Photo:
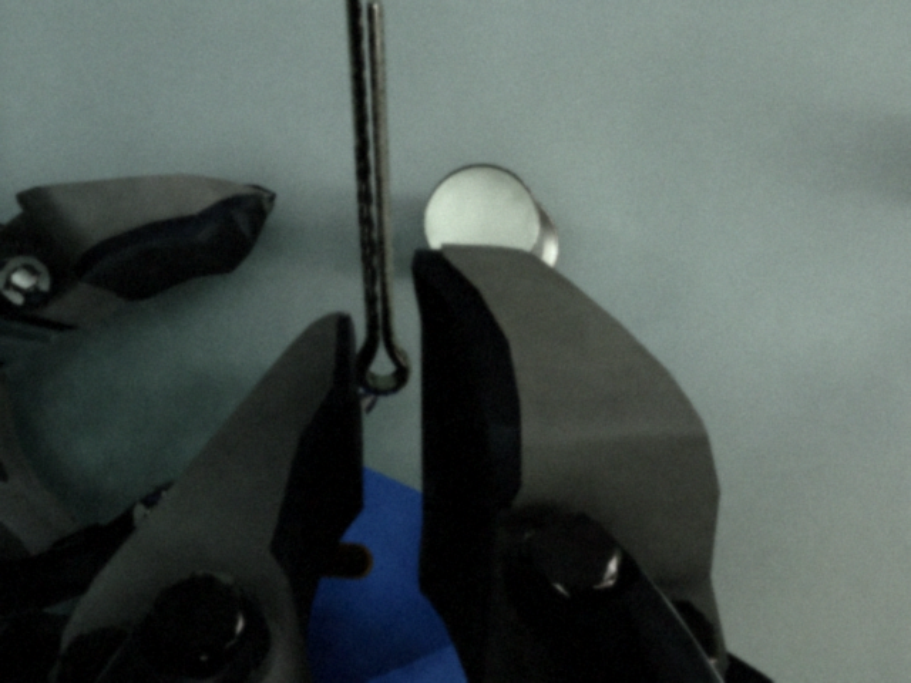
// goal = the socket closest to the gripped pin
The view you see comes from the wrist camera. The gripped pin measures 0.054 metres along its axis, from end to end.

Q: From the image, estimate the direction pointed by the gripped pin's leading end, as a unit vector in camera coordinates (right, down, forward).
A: [0.00, 0.85, 0.53]

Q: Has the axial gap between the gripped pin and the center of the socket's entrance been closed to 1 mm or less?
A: no

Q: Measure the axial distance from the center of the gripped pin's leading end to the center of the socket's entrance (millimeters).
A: 34 mm

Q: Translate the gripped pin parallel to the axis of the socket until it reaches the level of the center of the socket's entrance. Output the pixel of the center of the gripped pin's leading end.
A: (356, 568)

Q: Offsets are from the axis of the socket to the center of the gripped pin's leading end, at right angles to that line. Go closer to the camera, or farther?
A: Farther.

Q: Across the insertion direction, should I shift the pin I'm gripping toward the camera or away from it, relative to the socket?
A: I should shift it away from the camera.

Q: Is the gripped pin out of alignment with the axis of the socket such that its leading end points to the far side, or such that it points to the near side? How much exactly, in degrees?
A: near side, 0.5°

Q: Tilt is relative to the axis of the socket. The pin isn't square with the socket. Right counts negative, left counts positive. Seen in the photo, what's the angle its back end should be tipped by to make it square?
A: -9.8°

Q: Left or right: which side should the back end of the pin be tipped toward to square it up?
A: Right
